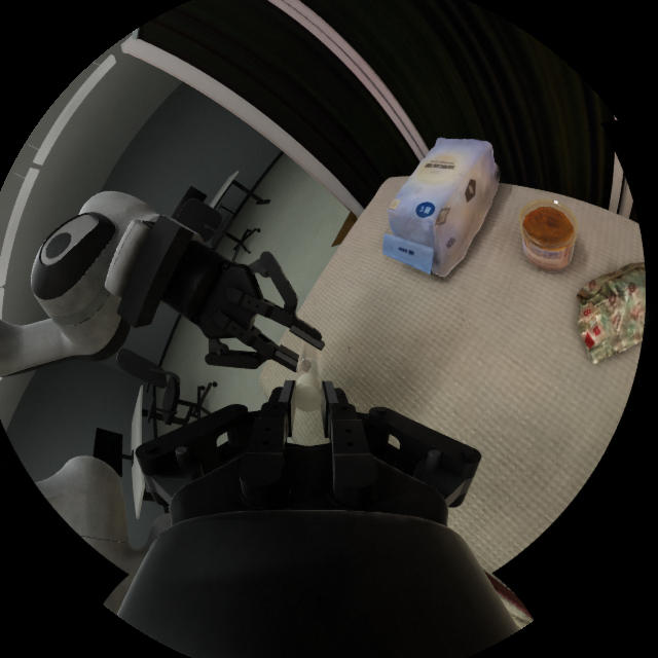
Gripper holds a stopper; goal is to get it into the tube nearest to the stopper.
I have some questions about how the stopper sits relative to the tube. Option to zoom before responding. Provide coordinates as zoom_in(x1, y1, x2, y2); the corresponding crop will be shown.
zoom_in(250, 330, 360, 440)
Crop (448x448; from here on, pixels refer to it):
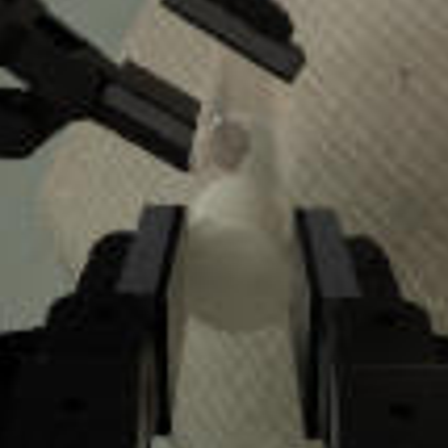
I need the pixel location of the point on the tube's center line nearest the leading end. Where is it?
[240, 182]
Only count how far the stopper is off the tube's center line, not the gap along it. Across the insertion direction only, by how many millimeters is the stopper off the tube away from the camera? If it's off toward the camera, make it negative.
+6.5 mm
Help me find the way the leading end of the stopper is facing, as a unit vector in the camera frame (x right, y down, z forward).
[-0.07, -0.15, 0.99]
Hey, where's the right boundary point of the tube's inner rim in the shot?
[286, 164]
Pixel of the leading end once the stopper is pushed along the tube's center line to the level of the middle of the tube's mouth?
[238, 193]
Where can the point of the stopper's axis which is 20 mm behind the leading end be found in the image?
[236, 258]
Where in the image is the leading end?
[237, 215]
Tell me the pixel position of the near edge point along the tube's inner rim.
[243, 119]
